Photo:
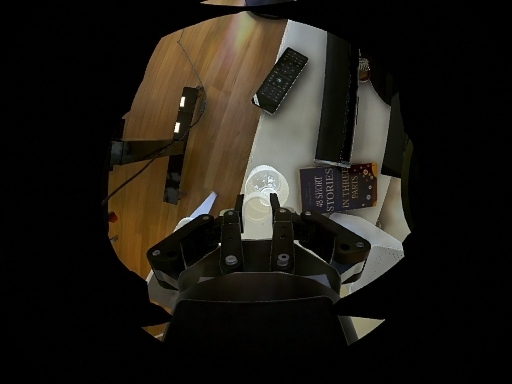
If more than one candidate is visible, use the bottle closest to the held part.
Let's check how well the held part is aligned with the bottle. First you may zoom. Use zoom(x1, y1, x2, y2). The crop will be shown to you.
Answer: zoom(210, 140, 310, 240)
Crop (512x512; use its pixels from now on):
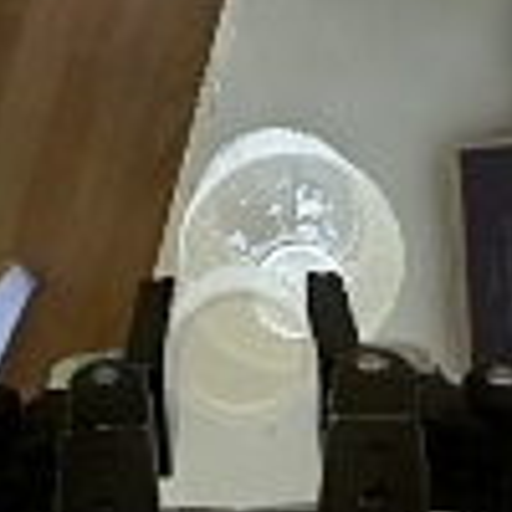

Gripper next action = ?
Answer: Swing the held part's rear end 4° up in the image, pivoting on its leading end. Move the held part 13.9 mm right and 3.0 mm down in the image. Then push it straight on.
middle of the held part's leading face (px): [241, 336]
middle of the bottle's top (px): [300, 294]
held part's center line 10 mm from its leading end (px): [242, 354]
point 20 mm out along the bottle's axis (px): [306, 314]
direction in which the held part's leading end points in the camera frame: [0.00, -0.26, 0.97]
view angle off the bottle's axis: 13°

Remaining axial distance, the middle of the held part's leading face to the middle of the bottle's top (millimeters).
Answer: Unclear when looking along the axis: probably 33 to 58 mm. A look from the side would help.
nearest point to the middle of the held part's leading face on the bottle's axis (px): [315, 351]
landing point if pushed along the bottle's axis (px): [242, 282]
